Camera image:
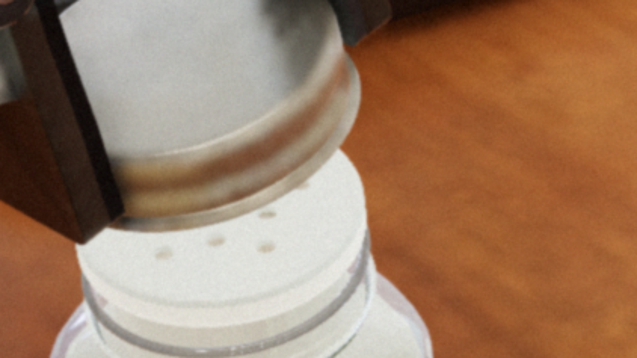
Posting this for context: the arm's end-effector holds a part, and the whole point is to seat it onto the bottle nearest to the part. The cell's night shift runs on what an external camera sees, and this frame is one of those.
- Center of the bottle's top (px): x=218, y=204
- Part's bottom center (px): x=196, y=123
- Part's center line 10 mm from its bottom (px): x=178, y=64
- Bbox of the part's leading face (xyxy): [31, 18, 361, 235]
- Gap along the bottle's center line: 15.5 mm
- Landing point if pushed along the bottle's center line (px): x=209, y=213
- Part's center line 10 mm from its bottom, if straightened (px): x=187, y=63
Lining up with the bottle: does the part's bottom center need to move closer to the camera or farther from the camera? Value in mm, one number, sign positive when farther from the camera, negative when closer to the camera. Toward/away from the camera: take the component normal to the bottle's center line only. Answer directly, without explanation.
1.6
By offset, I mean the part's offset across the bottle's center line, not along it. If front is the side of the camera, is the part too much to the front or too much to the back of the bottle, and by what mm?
Too much to the front, 1.6 mm.
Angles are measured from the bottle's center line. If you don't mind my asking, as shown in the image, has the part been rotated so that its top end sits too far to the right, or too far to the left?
Its top end sits 7° too far to the left.
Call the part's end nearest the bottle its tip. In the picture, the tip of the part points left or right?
right
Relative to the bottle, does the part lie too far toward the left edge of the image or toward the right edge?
It lies too far toward the left edge.
